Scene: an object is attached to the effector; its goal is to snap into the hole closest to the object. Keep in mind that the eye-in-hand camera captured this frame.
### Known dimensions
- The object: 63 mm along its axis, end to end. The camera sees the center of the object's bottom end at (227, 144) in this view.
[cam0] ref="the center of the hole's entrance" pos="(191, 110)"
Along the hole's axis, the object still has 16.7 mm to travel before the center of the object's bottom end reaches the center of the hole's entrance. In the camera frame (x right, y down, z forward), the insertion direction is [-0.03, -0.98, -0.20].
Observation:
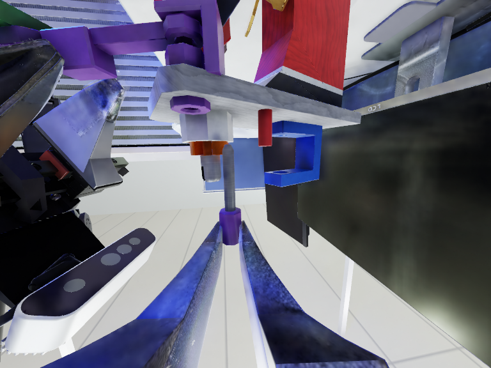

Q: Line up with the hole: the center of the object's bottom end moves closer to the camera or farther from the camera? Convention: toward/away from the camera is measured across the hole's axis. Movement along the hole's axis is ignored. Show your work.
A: Leading end at (227, 144), hole at (191, 110)
Gap along the axis ≈ 16.7 mm
Pushed straight in, it lands at (226, 114)
Its miss has a component of 3.7 px farther from the camera
Scale that way ≈ 0.45 px/mm
Offset = 3.7 / 0.45 = 8.2 mm
Answer: Closer
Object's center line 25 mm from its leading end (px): (229, 185)
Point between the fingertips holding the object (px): (231, 226)
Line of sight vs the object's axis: 87°
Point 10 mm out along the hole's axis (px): (193, 130)
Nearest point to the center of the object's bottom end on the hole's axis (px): (194, 144)
